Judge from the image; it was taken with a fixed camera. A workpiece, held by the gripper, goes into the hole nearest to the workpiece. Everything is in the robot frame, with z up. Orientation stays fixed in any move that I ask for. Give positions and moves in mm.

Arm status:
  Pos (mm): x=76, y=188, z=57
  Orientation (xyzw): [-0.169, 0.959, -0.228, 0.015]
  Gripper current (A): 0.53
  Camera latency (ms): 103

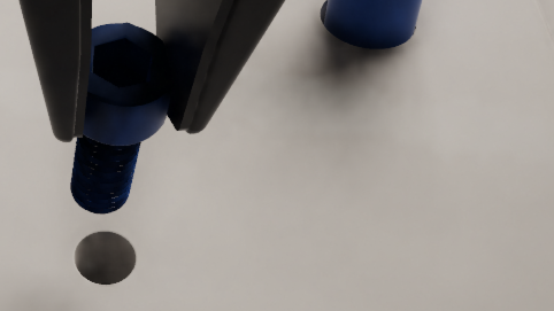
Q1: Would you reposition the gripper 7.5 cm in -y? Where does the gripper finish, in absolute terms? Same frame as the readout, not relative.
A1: x=76, y=113, z=57
